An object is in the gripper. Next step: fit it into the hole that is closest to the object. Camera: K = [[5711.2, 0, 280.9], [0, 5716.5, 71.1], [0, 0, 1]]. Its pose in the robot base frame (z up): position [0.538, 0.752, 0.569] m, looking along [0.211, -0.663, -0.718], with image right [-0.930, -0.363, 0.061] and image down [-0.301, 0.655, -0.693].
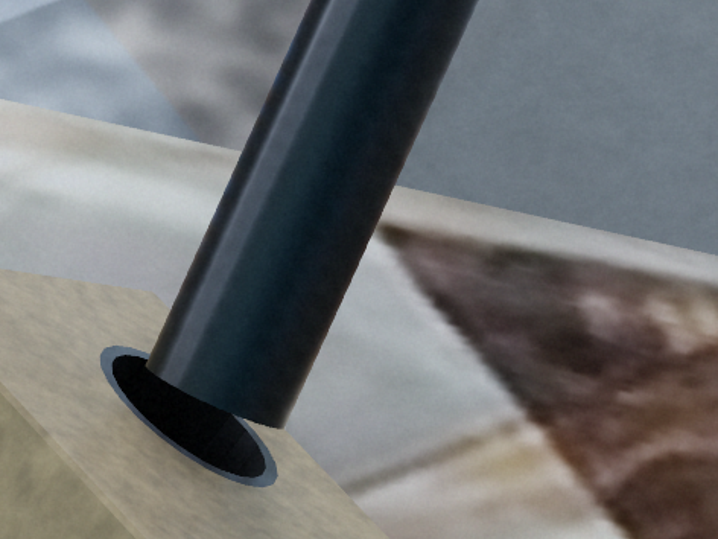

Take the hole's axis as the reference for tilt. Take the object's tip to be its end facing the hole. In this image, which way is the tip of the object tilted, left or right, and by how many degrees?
Right, 12 degrees
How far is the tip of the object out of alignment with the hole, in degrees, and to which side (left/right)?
12 degrees, right
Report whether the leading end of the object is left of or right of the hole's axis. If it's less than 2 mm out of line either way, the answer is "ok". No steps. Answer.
ok
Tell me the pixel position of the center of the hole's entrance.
(189, 415)
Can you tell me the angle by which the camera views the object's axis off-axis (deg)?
83 degrees
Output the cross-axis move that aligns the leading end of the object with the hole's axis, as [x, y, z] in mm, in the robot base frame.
[1.4, -3.7, -2.0]
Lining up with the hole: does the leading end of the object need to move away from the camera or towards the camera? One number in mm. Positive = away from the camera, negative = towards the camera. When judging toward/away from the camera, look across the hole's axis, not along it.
+4
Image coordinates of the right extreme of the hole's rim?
(264, 472)
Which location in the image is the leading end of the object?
(215, 396)
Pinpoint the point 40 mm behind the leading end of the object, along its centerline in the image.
(359, 78)
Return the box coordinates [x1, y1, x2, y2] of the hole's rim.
[111, 354, 266, 477]
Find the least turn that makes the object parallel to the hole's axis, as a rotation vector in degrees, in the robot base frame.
[-8, -9, -11]
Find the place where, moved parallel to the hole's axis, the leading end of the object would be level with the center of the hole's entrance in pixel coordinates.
(189, 430)
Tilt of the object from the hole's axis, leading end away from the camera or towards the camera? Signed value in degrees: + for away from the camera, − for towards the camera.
-10
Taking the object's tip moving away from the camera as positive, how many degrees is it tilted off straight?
-10°
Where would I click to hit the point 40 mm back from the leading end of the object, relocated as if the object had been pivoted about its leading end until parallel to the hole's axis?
(418, 126)
